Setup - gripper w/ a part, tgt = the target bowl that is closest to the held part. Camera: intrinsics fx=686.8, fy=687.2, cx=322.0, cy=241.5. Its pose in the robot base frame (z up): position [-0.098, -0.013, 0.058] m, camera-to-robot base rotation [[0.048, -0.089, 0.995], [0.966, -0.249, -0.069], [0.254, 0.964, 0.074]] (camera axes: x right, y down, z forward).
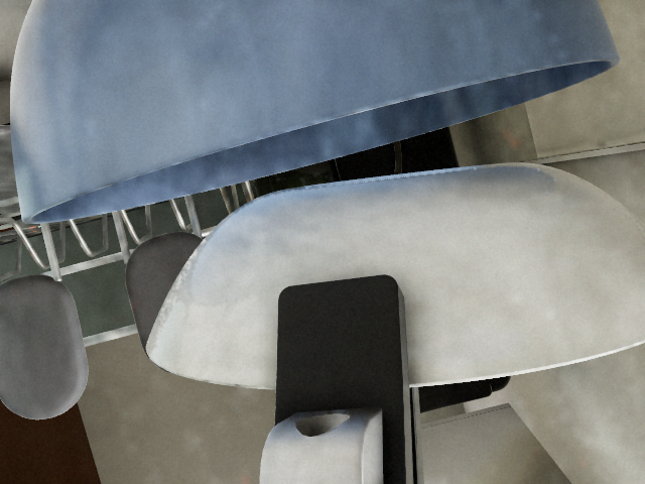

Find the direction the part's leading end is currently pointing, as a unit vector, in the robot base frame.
[-0.02, 0.14, -0.99]
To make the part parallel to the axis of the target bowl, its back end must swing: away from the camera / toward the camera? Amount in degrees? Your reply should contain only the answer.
toward, 0.9°
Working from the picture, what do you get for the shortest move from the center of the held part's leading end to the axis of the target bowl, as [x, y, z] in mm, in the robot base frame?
[26.9, -18.4, 0.0]
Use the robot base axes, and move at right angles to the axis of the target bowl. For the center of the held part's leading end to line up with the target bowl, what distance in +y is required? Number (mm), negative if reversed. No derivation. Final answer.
-18.4
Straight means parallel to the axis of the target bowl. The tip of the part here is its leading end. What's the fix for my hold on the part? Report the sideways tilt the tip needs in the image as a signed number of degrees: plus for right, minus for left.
-8.0°
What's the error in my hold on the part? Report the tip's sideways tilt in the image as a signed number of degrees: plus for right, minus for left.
8.0°
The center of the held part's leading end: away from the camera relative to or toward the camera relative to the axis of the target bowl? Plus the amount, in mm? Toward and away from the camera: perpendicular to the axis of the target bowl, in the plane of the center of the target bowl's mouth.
Unclear from this view: probably between 36.0 mm toward and 19.0 mm toward. A closer look or another angle would help.
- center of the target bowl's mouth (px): x=319, y=149
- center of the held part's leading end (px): x=394, y=176
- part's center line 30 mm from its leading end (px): x=407, y=288
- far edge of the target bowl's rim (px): x=330, y=157
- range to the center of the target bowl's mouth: 20.8 cm
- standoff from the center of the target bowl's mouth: 13.4 mm
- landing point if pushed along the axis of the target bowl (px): x=382, y=125
